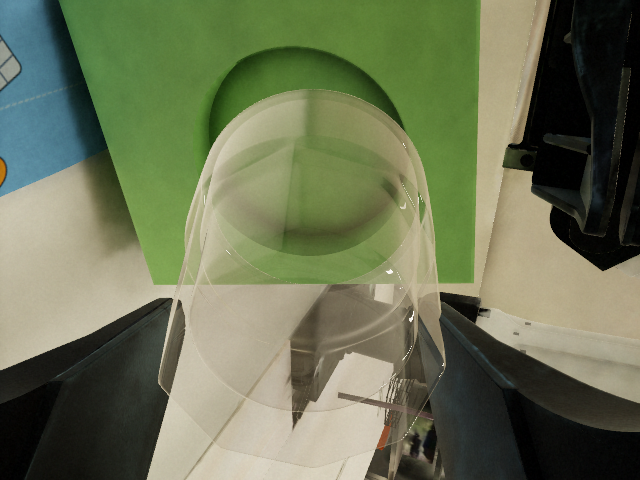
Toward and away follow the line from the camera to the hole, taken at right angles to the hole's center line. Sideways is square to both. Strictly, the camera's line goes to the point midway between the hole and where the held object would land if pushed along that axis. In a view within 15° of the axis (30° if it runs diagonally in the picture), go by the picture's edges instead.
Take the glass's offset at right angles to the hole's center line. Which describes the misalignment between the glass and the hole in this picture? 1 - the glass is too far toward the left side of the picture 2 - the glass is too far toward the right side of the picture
2
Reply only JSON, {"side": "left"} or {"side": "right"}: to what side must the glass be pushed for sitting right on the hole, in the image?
{"side": "left"}
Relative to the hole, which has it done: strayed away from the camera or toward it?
away
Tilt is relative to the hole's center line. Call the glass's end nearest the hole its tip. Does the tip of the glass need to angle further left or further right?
Further right
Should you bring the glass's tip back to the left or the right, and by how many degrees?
The right, 8°
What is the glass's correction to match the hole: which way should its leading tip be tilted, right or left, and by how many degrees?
Right, 8 degrees
